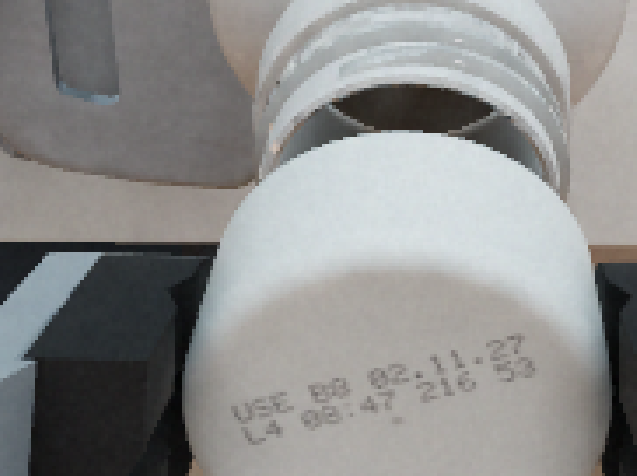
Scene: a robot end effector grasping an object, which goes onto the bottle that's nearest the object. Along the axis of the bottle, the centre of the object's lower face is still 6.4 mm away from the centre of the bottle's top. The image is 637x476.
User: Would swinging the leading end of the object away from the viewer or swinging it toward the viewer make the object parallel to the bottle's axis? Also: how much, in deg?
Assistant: Toward, 2 deg
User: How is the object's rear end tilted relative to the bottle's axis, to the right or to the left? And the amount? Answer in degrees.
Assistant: 0 deg
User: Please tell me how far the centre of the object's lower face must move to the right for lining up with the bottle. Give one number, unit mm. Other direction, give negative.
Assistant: 0.1
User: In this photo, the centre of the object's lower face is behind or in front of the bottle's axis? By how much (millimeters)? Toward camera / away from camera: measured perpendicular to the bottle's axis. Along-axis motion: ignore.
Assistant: Behind, 4.2 mm
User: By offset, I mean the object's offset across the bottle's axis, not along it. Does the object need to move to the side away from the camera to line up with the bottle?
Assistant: No
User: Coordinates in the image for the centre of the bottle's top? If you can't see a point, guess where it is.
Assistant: x=409, y=201
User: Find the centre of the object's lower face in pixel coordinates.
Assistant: x=404, y=287
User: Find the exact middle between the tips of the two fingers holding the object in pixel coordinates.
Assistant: x=402, y=326
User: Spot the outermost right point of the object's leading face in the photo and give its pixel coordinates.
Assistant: x=591, y=294
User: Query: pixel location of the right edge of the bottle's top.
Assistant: x=561, y=207
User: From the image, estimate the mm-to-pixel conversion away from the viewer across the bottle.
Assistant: 7.3
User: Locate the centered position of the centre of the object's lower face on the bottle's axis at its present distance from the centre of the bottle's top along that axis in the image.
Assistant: x=406, y=255
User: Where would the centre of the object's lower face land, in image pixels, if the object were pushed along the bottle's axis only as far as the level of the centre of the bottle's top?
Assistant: x=407, y=231
